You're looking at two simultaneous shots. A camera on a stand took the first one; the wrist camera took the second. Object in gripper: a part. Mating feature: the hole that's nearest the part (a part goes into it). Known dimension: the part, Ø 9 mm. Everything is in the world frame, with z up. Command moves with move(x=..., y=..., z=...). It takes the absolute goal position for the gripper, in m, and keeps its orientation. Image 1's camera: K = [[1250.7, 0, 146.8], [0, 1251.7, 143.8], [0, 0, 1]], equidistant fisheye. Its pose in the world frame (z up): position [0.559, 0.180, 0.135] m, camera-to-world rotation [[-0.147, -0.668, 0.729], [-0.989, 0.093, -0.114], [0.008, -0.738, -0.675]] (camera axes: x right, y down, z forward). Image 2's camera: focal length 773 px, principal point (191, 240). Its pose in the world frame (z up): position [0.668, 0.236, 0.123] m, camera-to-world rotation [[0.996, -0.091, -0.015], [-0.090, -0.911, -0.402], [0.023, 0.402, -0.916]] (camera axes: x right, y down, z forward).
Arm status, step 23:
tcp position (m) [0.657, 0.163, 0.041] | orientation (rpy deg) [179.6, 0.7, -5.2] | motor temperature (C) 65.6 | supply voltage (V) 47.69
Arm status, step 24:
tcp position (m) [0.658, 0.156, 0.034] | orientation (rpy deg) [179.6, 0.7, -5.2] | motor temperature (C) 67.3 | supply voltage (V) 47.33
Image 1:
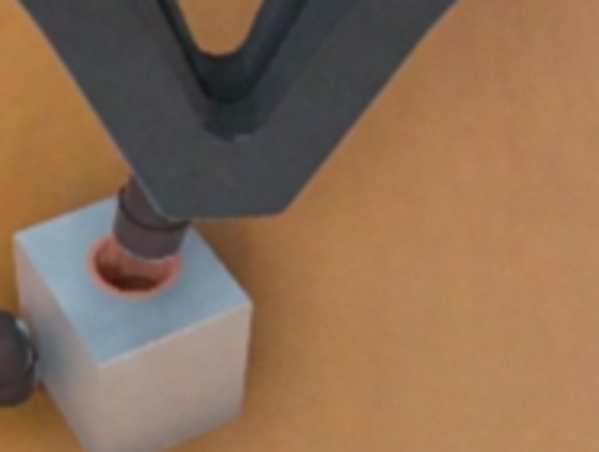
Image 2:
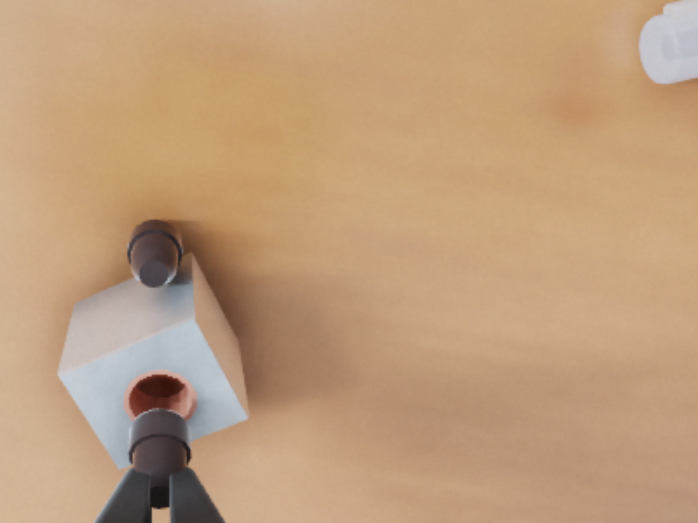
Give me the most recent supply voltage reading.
47.33 V
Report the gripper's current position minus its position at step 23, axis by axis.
[0.001, -0.007, -0.007]
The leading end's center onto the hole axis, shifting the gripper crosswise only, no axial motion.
move(x=0.658, y=0.158, z=0.034)
